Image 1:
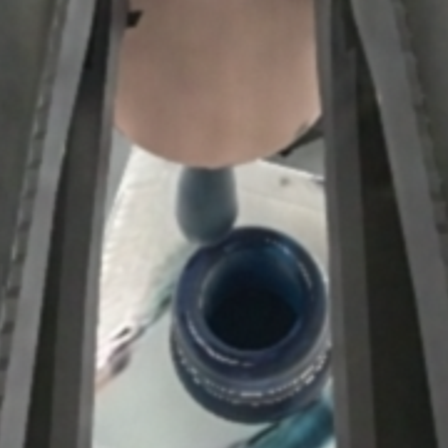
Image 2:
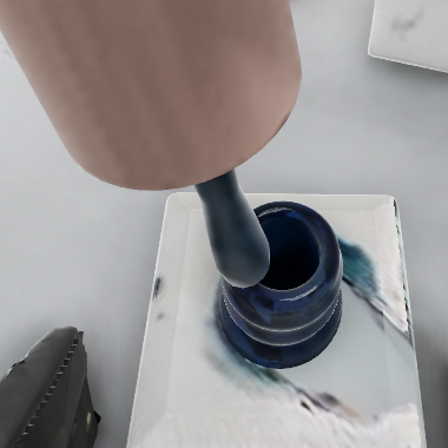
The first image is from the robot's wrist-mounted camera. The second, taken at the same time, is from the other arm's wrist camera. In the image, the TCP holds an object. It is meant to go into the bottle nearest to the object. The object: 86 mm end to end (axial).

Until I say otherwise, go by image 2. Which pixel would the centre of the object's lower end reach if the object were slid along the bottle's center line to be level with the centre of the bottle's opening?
(248, 291)
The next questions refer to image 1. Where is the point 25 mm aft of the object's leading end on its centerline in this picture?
(212, 54)
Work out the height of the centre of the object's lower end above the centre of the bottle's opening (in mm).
4.7 mm
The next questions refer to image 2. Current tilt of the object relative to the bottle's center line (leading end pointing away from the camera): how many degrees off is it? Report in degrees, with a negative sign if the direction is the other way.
-1
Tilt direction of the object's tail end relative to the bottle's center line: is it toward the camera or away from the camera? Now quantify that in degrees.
Away, 1 degree
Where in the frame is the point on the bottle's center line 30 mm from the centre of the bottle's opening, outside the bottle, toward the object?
(289, 38)
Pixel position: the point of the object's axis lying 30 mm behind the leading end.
(162, 30)
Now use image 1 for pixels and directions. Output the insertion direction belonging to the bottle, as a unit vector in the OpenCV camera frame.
[0.01, 0.49, 0.87]
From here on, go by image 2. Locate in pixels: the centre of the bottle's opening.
(282, 248)
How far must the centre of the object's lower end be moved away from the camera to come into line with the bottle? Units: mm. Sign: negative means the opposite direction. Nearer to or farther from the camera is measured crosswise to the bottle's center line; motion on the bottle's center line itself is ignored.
4.1
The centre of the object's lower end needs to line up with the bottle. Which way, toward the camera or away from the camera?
Away
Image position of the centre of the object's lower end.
(247, 269)
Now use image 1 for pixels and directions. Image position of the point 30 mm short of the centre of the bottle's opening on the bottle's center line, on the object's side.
(239, 171)
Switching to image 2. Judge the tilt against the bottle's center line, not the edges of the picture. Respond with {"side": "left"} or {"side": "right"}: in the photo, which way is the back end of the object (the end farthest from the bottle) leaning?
{"side": "left"}
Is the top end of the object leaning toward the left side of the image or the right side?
Left side
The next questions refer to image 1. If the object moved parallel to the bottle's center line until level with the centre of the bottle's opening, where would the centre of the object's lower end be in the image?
(208, 242)
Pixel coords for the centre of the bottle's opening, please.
(250, 297)
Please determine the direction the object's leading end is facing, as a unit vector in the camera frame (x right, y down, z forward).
[-0.05, 0.61, 0.79]
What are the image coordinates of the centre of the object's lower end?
(205, 224)
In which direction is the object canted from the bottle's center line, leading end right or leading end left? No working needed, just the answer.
Left
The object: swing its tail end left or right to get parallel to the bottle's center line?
Left
